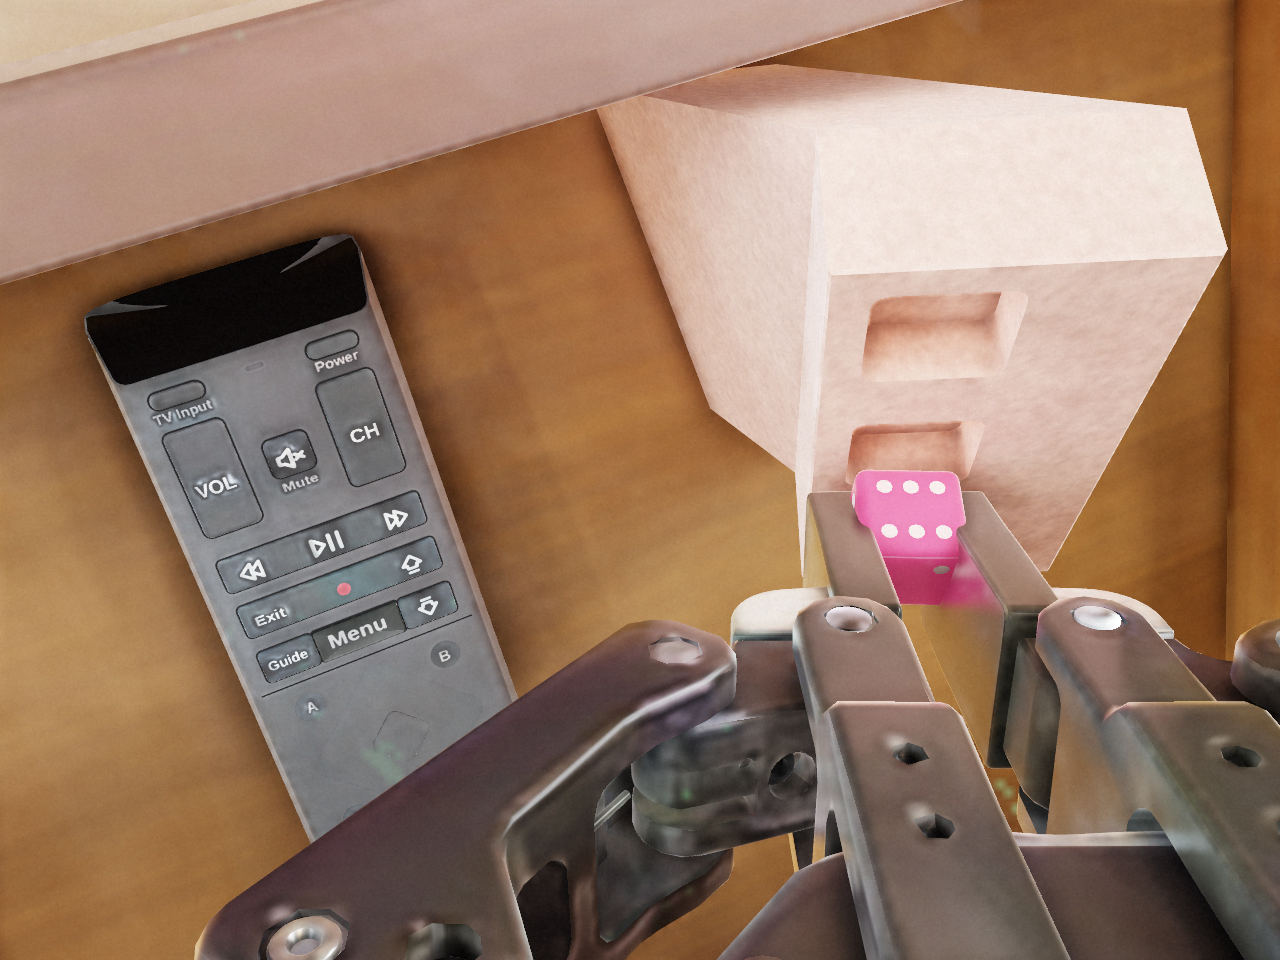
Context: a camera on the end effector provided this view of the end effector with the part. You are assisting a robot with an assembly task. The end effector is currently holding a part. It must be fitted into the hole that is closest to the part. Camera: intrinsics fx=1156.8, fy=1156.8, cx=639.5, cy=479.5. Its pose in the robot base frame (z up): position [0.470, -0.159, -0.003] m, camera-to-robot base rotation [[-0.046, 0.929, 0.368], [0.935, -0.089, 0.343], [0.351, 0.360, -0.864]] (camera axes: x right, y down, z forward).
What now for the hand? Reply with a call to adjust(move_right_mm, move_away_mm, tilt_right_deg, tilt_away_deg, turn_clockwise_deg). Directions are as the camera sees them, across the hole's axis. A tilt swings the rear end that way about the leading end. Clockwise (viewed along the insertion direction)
adjust(2.5, -3.6, -1, 8, -5)
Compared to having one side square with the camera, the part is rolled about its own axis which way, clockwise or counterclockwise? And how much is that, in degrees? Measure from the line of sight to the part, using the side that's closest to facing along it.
15° clockwise
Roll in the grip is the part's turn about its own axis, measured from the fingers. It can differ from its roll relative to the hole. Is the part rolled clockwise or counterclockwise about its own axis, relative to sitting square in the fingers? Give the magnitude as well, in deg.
2° clockwise
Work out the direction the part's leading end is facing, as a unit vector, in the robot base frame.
[-0.54, 0.29, -0.79]
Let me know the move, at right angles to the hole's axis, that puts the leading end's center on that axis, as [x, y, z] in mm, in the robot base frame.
[-3.2, 0.4, 3.0]
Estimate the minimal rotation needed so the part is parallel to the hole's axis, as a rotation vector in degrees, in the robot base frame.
[-1, 7, 3]
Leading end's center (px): (898, 495)
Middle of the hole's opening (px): (912, 454)
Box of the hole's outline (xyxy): [844, 420, 987, 486]
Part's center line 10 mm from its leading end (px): (906, 556)
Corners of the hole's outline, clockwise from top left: (853, 425), (987, 420), (966, 481), (844, 486)
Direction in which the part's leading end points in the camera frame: [0.02, -0.81, 0.58]
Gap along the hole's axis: 4 mm
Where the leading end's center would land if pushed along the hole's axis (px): (895, 468)
